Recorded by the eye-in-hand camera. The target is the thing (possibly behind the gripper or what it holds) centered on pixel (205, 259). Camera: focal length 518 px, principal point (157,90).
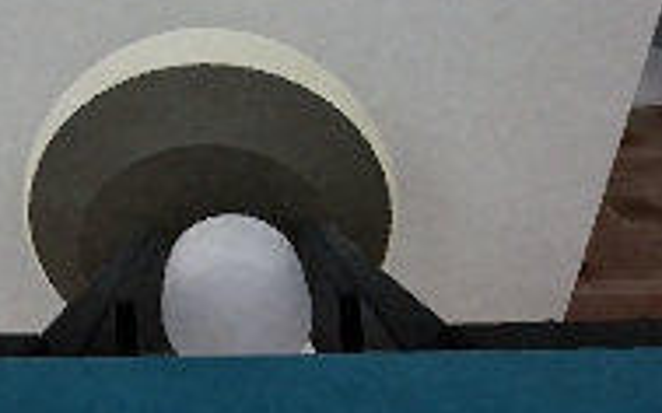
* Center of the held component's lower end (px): (232,276)
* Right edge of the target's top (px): (342,256)
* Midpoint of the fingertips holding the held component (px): (233,281)
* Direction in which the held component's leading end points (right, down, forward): [0.10, -0.18, 0.98]
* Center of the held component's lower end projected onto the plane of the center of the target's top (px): (228,232)
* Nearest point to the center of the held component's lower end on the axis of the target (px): (206,305)
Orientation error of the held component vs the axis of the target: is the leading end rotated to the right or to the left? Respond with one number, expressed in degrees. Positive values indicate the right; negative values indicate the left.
1
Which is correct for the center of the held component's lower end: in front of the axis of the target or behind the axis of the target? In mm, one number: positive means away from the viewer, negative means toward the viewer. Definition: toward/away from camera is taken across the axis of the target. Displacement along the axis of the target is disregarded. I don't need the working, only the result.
-9
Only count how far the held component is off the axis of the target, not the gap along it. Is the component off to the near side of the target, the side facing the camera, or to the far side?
near
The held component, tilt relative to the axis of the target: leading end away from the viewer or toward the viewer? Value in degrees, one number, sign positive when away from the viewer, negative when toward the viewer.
12
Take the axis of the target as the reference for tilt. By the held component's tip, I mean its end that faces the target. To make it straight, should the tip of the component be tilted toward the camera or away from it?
The tip should be tilted 12° toward the camera.
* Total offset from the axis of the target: 11 mm
